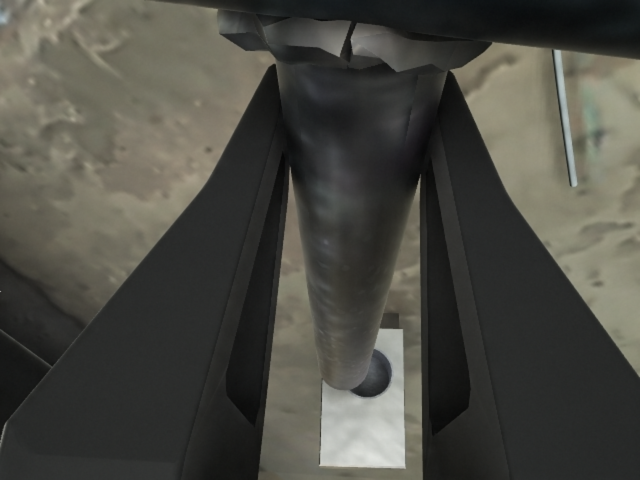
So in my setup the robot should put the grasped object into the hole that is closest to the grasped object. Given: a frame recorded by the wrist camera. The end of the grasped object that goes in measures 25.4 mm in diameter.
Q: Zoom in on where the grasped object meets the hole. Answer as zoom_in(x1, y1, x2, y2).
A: zoom_in(240, 270, 420, 450)
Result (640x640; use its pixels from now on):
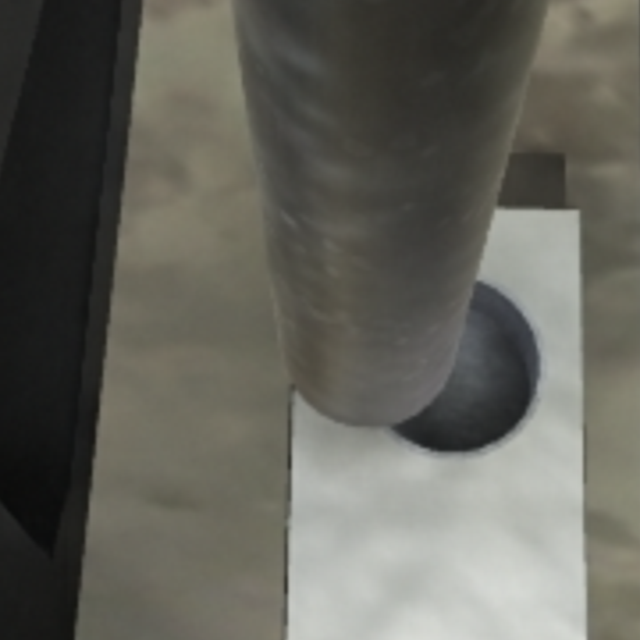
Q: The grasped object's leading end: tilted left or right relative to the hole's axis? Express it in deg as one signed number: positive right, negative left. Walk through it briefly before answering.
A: Leading end at [367, 338]
50 mm back along its center line: [375, 266]
If it were straight, that would be at [372, 258]
The difference has a component of 3.1 px right
At about 8.14 px/mm, that's 3.1 / 8.14 = 0.4 mm
Its rear end leans asin(0.4 / 50) = 0° that way
=> 0
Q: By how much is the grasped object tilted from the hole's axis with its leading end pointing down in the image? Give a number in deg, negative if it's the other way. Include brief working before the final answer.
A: Leading end at [367, 338]
50 mm back along its center line: [375, 266]
If it were straight, that would be at [372, 258]
The difference has a component of 7.3 px down in the image
At about 8.02 px/mm, that's 7.3 / 8.02 = 0.9 mm
Its rear end leans asin(0.9 / 50) = 1° that way, so its leading end points up in the image
=> -1
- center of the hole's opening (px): [450, 363]
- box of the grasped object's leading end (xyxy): [279, 251, 456, 428]
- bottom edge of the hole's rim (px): [453, 453]
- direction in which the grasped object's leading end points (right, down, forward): [0.02, 0.36, 0.93]
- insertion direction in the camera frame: [0.02, 0.37, 0.93]
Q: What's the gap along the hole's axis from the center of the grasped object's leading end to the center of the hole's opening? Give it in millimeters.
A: Hard to tell when looking along the axis: roughly 0 to 31 mm. A look from the side would help.
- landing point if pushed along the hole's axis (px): [367, 357]
